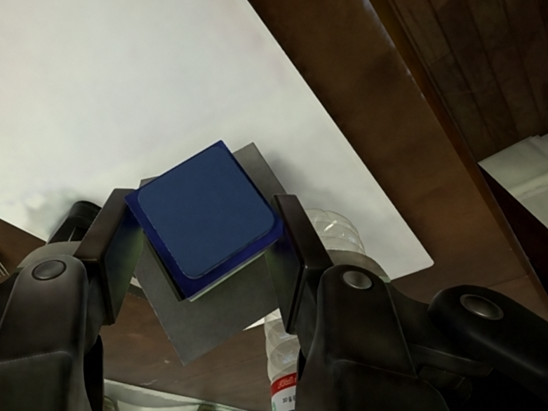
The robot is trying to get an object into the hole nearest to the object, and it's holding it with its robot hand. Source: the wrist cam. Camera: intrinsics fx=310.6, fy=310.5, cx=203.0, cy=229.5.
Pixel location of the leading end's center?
[203, 243]
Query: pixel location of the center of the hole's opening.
[195, 242]
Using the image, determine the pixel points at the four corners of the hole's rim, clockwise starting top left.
[137, 226], [210, 186], [254, 257], [178, 302]
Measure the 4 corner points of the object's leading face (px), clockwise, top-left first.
[146, 231], [215, 189], [261, 255], [191, 302]
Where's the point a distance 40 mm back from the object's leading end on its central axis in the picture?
[205, 211]
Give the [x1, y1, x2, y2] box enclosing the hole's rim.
[137, 186, 254, 302]
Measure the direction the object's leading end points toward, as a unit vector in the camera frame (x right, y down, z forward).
[-0.01, 0.25, 0.97]
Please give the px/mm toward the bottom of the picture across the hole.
2.6
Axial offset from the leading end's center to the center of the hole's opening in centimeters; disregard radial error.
Hard to tell from nearly end-on: roughly 0.00 to 1.10 cm. A side view would help.
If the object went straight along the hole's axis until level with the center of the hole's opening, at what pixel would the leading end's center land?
[203, 243]
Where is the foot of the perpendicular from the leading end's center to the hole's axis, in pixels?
[195, 241]
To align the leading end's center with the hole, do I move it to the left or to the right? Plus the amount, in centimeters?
Left, 0.32 cm
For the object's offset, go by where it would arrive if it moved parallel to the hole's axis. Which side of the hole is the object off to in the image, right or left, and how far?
Right, 3.2 mm
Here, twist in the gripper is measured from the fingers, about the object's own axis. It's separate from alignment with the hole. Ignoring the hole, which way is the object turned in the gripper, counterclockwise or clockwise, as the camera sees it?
It's turned counterclockwise in the gripper.
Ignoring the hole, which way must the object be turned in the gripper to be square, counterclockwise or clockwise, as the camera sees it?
It must be turned clockwise in the gripper.
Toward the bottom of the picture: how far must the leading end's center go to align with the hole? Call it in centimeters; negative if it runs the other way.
-0.06
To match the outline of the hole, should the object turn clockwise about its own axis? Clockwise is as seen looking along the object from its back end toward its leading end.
Yes
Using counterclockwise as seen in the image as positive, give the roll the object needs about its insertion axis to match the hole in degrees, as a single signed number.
-3
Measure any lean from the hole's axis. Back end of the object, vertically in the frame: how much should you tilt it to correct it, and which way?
4°, down
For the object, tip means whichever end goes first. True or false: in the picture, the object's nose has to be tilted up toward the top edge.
True
